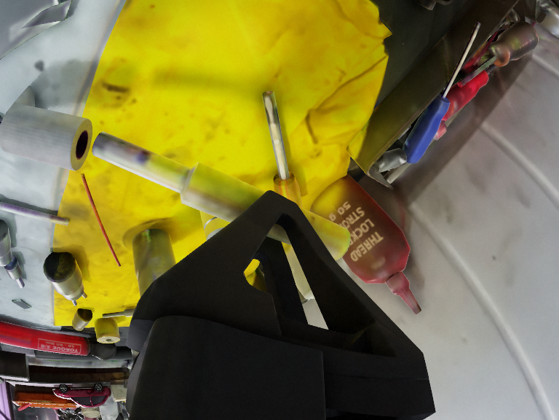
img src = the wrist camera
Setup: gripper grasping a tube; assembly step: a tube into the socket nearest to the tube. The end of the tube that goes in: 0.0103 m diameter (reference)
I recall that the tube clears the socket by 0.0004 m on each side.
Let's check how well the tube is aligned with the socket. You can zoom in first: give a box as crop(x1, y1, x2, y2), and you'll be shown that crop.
crop(20, 80, 190, 250)
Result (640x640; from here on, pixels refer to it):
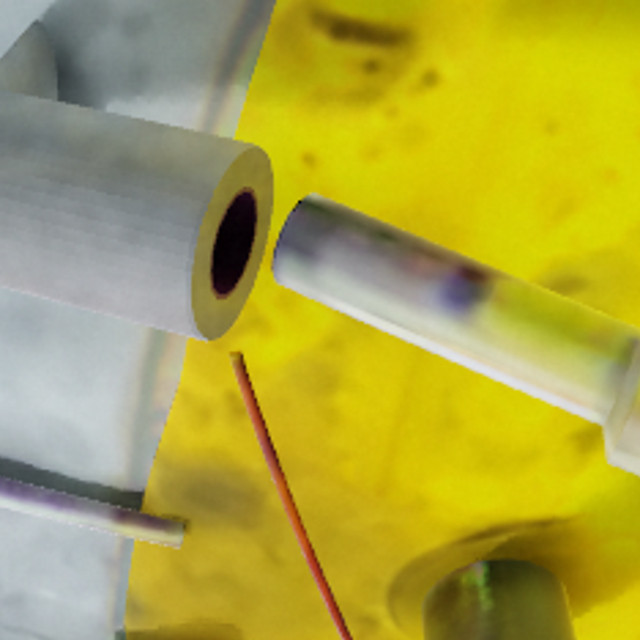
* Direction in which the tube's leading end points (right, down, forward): [-0.84, -0.36, -0.40]
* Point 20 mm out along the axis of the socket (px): (398,284)
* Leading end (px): (292,235)
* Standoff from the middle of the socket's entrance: 7 mm
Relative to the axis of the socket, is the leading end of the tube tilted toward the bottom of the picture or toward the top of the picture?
Up
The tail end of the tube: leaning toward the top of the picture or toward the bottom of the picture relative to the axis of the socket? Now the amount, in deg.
8° down
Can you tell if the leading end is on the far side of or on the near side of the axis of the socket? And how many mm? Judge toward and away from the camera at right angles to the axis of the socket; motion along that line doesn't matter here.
2 mm to the near side
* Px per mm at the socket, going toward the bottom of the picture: 9.6
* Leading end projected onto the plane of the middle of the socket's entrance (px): (233,221)
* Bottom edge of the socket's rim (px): (221,296)
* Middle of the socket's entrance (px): (234,243)
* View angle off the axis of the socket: 68°
